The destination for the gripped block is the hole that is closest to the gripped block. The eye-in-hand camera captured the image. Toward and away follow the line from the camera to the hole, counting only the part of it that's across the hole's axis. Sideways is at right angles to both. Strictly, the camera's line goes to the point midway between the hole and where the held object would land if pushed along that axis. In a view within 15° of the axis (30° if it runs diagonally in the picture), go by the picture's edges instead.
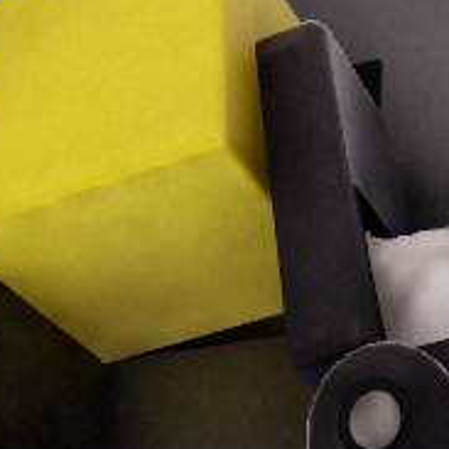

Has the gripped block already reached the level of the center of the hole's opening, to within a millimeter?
yes

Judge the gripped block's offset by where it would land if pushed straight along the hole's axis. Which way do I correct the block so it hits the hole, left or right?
right

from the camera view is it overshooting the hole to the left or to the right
to the left

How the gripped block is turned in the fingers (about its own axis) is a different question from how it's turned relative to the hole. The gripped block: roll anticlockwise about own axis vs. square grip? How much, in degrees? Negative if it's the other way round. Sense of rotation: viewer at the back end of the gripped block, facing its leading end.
-5

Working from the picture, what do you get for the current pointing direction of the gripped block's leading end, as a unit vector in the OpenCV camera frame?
[0.42, 0.62, 0.66]

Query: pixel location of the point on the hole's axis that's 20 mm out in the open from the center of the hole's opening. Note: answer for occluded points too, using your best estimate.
(161,108)

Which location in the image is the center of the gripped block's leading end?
(224,212)

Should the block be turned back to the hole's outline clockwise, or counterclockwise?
clockwise

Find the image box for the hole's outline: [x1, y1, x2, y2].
[91, 58, 382, 362]

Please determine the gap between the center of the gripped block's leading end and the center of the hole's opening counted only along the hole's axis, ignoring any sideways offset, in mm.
1.0 mm

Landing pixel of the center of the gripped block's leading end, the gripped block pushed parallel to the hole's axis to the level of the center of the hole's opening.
(227,216)

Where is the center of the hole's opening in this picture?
(242,205)

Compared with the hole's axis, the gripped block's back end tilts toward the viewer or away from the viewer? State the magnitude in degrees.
away, 1°

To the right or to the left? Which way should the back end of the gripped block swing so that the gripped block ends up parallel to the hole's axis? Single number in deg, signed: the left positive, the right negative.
-1

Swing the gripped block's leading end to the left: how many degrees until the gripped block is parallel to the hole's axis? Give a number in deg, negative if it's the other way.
1

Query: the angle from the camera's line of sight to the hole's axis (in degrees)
40°

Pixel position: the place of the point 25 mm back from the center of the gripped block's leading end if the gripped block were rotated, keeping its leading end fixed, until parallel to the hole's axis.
(117,88)

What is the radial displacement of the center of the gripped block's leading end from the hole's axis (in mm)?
2.1 mm
